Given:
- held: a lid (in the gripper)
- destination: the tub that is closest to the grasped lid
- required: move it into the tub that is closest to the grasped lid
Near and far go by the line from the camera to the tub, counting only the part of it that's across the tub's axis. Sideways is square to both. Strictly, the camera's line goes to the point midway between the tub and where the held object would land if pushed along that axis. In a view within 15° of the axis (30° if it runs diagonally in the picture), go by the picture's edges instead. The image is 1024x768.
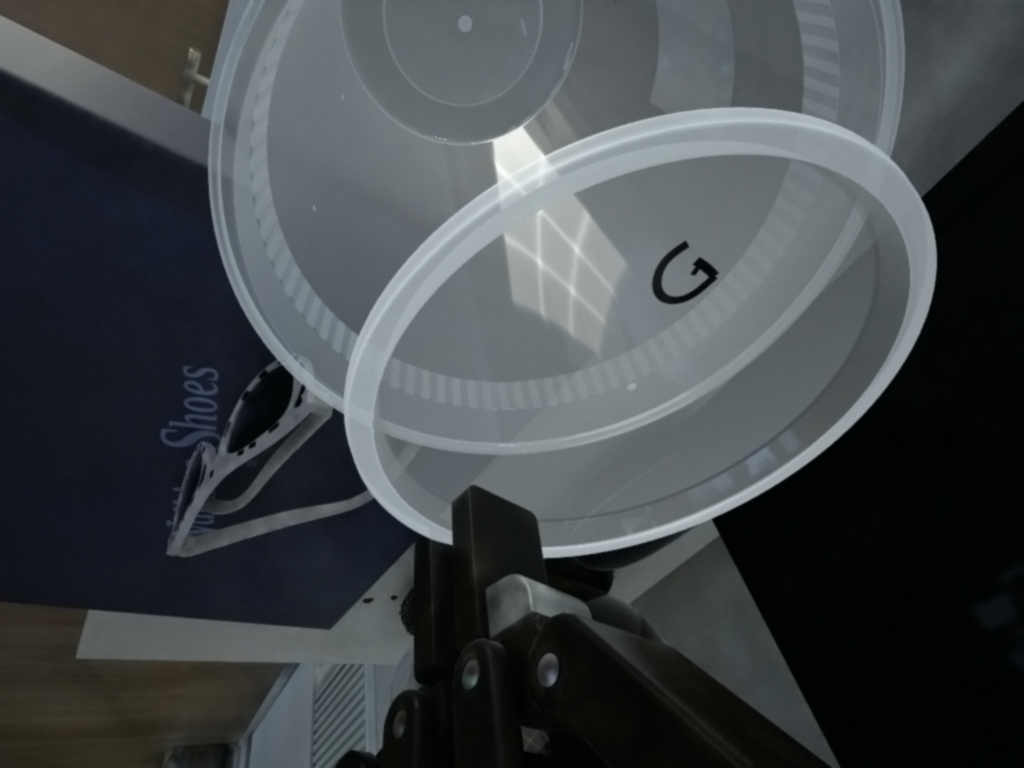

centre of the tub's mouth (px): (570, 246)
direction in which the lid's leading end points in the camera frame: [-0.20, -0.71, 0.67]
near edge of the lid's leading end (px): (533, 186)

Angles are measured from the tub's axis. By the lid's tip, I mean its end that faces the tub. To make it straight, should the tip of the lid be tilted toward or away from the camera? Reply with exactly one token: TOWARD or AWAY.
AWAY

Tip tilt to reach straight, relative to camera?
2° away from the camera.
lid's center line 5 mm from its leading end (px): (639, 402)
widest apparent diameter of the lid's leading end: 532 px
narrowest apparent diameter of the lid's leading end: 338 px
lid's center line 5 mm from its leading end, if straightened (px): (639, 402)
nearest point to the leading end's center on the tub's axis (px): (581, 269)
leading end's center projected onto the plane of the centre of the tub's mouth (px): (619, 361)
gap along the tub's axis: 7.3 mm
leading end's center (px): (631, 385)

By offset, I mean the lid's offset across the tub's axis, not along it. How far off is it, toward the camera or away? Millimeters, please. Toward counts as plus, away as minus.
-33.5 mm

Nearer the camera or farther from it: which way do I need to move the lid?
Nearer the camera.
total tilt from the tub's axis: 2 degrees
